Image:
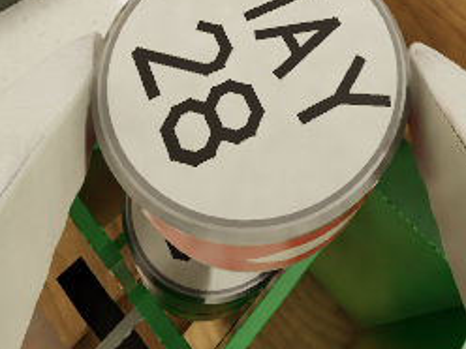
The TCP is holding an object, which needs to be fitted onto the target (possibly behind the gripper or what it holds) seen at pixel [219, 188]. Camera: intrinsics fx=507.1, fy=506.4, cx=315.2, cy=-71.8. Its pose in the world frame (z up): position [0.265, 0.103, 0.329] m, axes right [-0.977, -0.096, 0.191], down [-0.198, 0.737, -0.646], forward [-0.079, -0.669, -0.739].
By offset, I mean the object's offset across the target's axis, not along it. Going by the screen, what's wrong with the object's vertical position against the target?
It's high
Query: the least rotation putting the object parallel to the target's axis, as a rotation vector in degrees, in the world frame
[2, -6, 0]
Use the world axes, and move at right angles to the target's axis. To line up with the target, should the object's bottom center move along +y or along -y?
+y
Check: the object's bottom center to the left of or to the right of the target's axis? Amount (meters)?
0.0062 m right
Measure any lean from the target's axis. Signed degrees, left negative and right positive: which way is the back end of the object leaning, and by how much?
-6°
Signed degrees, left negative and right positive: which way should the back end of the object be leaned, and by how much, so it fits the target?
+6°
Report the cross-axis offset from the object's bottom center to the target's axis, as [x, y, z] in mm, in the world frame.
[6.1, 1.5, 0.0]
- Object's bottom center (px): (257, 129)
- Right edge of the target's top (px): (309, 192)
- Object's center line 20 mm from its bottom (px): (257, 95)
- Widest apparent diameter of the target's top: 204 px
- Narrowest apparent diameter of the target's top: 183 px
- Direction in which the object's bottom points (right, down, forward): [-0.08, 0.64, 0.76]
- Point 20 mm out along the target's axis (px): (223, 167)
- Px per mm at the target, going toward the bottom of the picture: 3.8
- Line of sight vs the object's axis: 18 degrees
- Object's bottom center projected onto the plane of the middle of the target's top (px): (240, 185)
